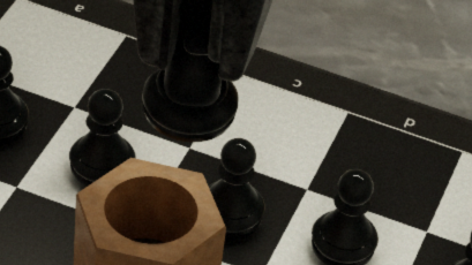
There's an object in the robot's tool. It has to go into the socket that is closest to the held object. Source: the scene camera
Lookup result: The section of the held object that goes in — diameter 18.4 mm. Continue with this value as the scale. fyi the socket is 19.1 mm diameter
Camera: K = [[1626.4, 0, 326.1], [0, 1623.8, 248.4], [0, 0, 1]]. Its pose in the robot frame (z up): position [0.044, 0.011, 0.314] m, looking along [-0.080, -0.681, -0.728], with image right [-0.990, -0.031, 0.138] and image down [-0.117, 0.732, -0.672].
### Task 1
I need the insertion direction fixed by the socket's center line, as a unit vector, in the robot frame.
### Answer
[0.00, 0.00, -1.00]

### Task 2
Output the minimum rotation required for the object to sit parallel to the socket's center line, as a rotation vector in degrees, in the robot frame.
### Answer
[-1, 1, 0]

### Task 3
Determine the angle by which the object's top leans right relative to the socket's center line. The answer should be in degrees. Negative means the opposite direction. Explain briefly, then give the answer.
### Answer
Bottom at [188, 113]
20 mm back along its center line: [198, 33]
If it were straight, that would be at [197, 34]
The difference has a component of 1.2 px right
At about 5.43 px/mm, that's 1.2 / 5.43 = 0.2 mm
Its top leans asin(0.2 / 20) = 1° that way, so its bottom points left
So: 1

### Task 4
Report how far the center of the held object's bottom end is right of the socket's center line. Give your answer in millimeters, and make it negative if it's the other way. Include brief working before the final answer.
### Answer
Bottom at [188, 113], socket at [151, 209]
Gap along the axis ≈ 25.6 mm
Pushed straight in, it lands at [179, 204]
Its miss has a component of 27.4 px right
Scale that way ≈ 4.91 px/mm
Offset = 27.4 / 4.91 = 5.6 mm
So: 5.6

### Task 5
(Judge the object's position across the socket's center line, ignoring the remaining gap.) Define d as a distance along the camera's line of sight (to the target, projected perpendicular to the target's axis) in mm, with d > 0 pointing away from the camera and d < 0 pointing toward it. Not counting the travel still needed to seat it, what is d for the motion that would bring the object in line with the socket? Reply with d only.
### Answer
-2.2

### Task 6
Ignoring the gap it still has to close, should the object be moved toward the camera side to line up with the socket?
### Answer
Yes

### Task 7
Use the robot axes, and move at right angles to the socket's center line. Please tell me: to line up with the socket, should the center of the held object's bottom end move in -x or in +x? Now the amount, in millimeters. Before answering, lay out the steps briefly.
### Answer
Move right ≈ -5.6 mm, along [-1.00, -0.03, 0.00]
Move away from the camera ≈ -2.2 mm, along [0.03, -1.00, 0.00]
x: -5.6 × -1.0 + -2.2 × 0.03 = 5.5 mm
So: +x, 5.5 mm

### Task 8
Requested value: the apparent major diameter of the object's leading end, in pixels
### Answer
92 px

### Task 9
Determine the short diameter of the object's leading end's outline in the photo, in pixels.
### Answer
61 px

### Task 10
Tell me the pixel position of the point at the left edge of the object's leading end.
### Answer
[142, 108]

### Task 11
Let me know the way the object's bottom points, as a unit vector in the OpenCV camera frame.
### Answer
[-0.15, 0.68, 0.72]

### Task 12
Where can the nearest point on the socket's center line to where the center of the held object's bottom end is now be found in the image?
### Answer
[159, 118]
